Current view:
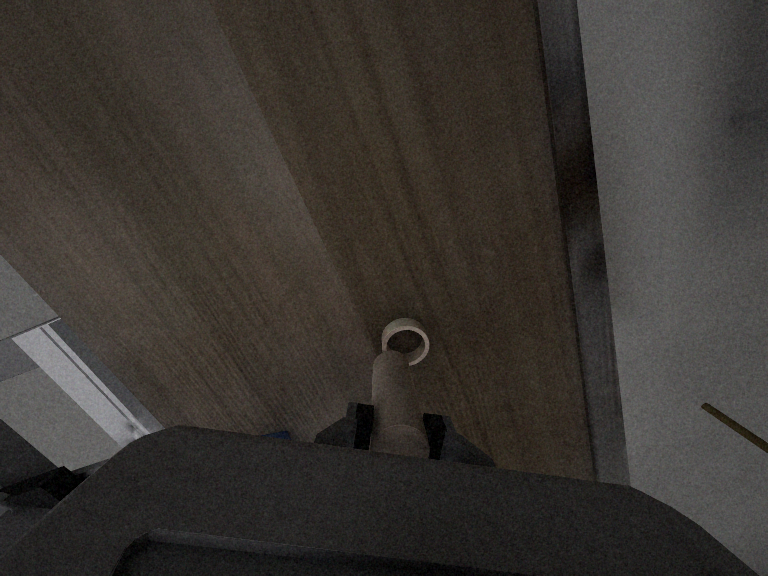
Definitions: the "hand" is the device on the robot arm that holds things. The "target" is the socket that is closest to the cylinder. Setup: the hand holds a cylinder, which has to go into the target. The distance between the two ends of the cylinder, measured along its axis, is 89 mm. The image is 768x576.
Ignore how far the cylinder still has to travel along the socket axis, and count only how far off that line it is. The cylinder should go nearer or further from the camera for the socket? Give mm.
Nearer, 8.4 mm.

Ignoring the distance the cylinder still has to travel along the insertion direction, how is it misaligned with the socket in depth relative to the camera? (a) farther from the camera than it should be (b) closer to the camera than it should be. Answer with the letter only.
a

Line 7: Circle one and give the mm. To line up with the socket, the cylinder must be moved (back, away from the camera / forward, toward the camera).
Forward, toward the camera, 8.4 mm

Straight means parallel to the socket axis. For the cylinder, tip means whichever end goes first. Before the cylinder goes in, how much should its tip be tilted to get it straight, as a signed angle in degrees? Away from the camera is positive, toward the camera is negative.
-11°

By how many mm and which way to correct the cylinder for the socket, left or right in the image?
14.5 mm right
